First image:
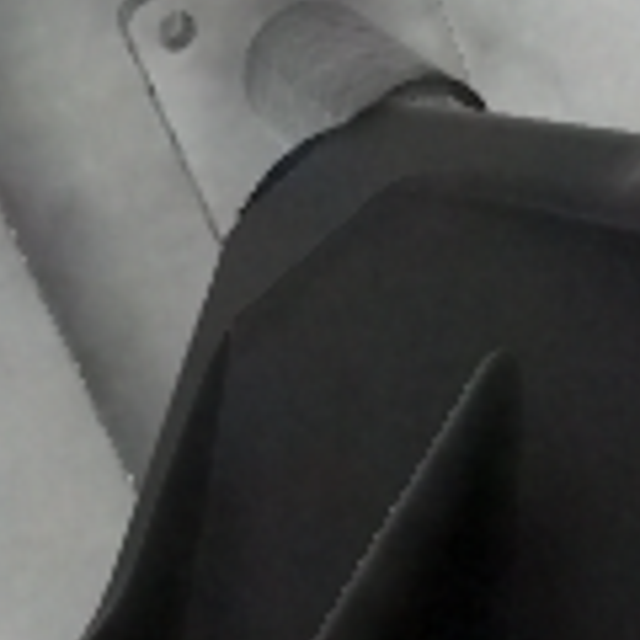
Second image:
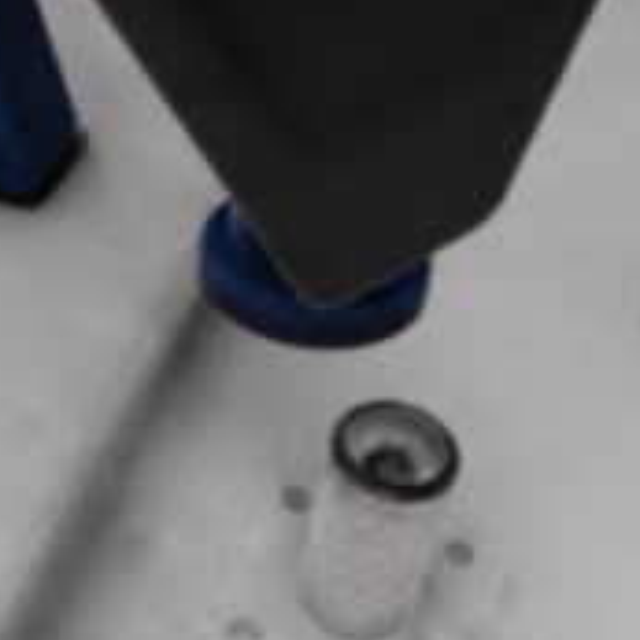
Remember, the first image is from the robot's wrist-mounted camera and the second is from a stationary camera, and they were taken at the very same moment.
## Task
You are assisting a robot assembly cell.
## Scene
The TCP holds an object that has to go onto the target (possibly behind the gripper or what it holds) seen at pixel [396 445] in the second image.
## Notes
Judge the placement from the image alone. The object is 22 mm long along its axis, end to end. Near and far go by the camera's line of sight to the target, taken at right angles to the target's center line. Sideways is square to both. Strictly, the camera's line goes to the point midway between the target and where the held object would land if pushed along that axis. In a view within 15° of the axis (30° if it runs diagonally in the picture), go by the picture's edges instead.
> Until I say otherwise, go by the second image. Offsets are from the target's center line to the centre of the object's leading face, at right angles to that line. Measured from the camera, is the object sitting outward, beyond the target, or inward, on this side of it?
Outward
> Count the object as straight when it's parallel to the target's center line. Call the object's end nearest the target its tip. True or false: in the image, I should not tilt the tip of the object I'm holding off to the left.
False
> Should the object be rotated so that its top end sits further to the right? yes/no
yes
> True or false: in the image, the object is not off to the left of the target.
False
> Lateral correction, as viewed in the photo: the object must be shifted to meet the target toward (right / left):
Right
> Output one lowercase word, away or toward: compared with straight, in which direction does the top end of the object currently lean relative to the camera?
away
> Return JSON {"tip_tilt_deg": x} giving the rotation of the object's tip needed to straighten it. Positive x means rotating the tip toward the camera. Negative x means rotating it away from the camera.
{"tip_tilt_deg": -8}
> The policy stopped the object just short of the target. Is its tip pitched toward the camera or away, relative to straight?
Its tip is pitched toward the camera.
